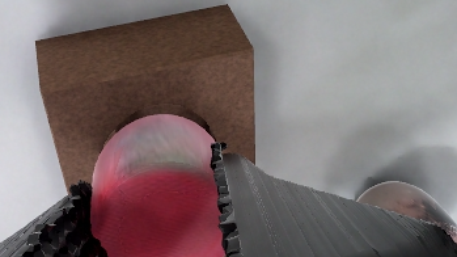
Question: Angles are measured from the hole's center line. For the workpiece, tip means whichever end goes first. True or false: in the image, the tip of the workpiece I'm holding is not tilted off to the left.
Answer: True
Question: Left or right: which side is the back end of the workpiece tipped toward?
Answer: Left
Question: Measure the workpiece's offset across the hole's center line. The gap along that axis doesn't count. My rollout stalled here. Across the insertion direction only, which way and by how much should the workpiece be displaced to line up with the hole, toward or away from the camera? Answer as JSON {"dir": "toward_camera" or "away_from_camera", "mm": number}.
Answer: {"dir": "away_from_camera", "mm": 9.4}
